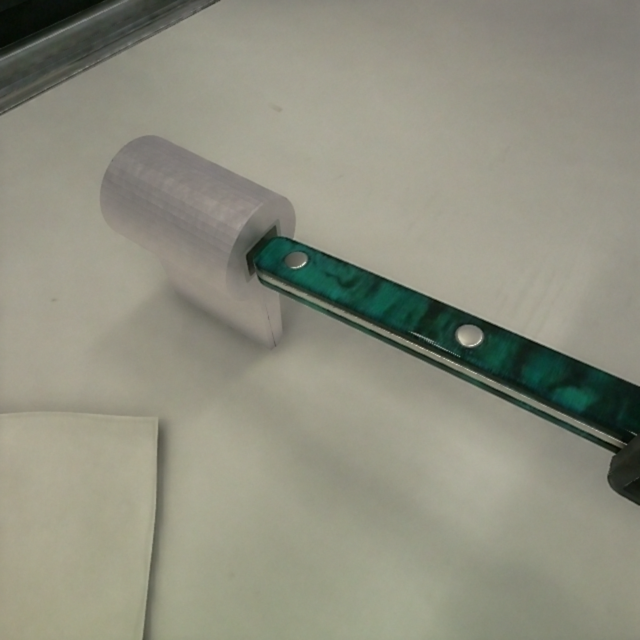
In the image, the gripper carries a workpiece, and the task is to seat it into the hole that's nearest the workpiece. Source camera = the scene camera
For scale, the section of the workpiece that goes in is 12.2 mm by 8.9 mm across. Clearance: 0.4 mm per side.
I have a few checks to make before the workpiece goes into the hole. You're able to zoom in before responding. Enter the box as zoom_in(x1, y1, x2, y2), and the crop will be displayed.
zoom_in(160, 180, 400, 420)
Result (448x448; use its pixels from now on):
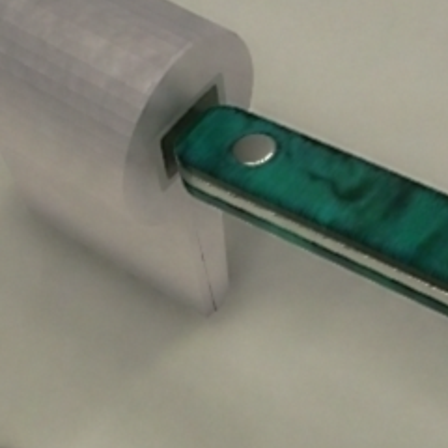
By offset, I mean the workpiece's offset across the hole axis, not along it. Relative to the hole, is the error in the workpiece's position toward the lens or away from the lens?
Toward the lens
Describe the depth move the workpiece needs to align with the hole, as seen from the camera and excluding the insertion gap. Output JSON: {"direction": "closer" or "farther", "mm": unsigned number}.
{"direction": "farther", "mm": 1.3}
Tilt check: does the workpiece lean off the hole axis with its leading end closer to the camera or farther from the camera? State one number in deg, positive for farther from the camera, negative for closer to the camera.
5
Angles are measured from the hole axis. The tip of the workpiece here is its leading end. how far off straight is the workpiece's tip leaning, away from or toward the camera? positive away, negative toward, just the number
+5°
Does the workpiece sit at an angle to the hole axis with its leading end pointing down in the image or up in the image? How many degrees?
down, 3°
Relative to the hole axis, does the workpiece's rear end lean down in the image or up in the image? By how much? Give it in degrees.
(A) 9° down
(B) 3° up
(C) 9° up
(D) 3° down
B
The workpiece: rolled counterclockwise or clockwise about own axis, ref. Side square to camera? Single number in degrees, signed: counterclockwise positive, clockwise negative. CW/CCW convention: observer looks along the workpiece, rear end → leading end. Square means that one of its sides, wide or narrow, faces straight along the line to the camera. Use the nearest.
-34
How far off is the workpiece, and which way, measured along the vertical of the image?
1.2 mm toward the bottom
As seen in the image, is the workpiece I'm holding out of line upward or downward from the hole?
downward
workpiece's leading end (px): [190, 141]
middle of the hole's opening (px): [192, 132]
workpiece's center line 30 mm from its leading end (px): [371, 223]
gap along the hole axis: 1.1 mm
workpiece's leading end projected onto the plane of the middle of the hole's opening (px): [184, 137]
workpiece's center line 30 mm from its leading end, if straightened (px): [371, 238]
